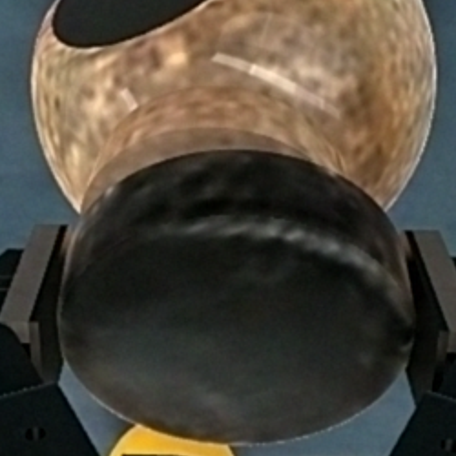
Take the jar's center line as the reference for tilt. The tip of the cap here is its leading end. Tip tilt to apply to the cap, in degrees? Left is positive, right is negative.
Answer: -3°
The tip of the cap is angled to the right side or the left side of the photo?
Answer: It is angled to the left side.
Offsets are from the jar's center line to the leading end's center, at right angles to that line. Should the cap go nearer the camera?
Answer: Yes
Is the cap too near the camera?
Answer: No
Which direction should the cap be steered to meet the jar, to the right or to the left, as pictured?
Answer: It should be steered to the left.
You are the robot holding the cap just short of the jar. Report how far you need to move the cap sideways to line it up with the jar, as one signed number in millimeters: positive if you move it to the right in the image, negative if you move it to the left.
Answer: -4.1 mm
